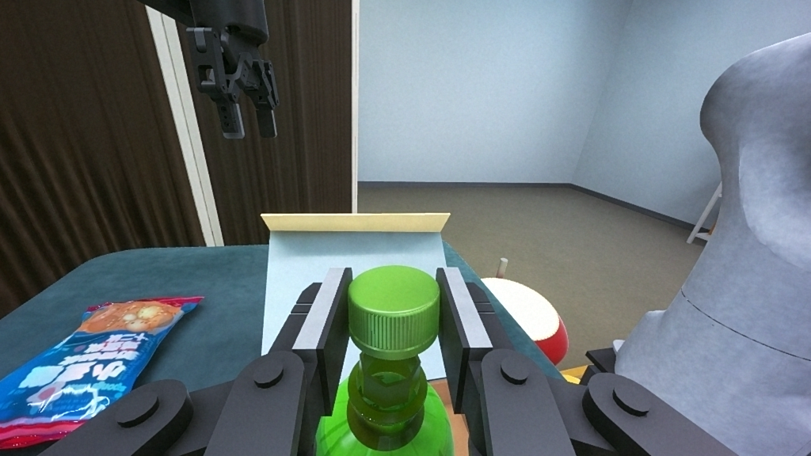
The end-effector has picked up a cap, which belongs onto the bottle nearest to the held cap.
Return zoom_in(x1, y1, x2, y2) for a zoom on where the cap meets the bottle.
zoom_in(280, 246, 490, 456)
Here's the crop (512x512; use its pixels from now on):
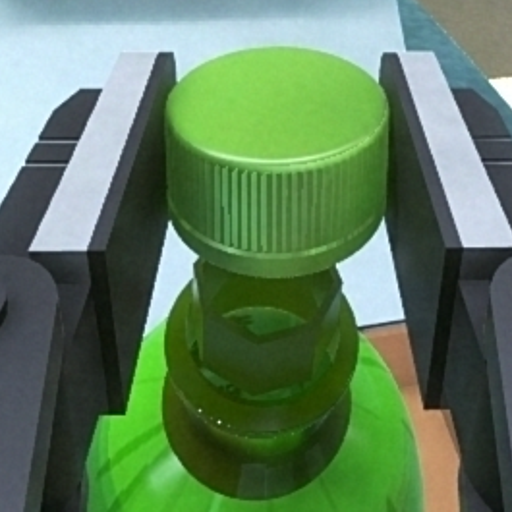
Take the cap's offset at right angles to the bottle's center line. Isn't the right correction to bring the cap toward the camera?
No
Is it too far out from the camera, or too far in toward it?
Too far in toward the camera, 6.8 mm.
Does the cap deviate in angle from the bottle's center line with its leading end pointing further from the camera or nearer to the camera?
nearer
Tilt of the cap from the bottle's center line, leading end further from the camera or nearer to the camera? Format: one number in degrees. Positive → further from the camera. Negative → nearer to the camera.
-5
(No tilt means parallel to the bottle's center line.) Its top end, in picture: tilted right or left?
left
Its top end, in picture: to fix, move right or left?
right
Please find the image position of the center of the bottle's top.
(267, 273)
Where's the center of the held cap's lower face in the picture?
(277, 192)
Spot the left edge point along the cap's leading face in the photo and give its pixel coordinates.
(170, 190)
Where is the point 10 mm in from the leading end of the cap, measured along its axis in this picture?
(277, 131)
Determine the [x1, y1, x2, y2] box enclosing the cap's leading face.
[167, 129, 385, 278]
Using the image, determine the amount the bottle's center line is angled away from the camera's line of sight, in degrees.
40
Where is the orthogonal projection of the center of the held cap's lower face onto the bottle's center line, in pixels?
(277, 158)
